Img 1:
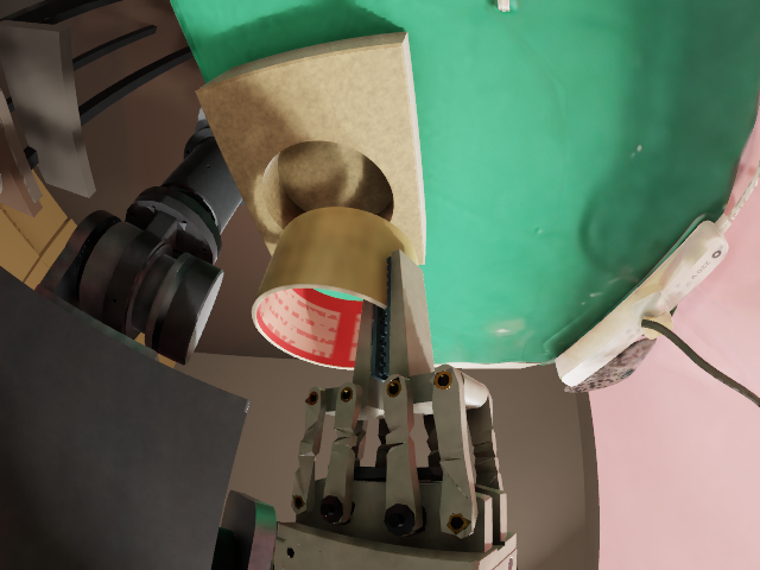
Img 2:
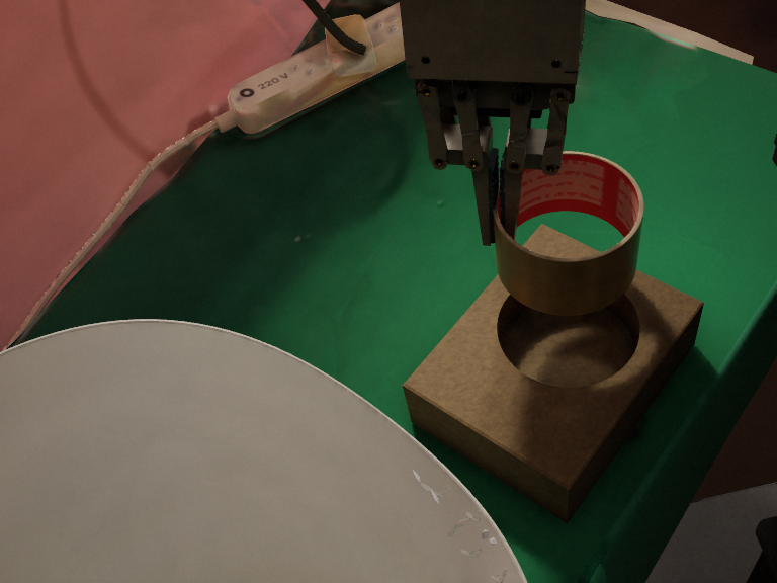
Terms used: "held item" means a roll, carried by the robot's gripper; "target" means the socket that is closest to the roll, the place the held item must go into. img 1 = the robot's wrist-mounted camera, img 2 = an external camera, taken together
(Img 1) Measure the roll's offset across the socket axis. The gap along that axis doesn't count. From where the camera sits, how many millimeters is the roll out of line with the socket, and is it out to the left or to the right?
22.9 mm, to the right
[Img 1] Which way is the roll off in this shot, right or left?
It's off to the right.
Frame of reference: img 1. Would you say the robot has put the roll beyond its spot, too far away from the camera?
Yes
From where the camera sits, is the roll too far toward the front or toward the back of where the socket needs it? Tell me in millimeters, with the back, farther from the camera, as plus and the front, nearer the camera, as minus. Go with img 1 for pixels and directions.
+11.6 mm
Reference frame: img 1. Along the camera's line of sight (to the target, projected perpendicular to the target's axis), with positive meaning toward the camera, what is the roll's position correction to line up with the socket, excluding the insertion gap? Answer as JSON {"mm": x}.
{"mm": 11.6}
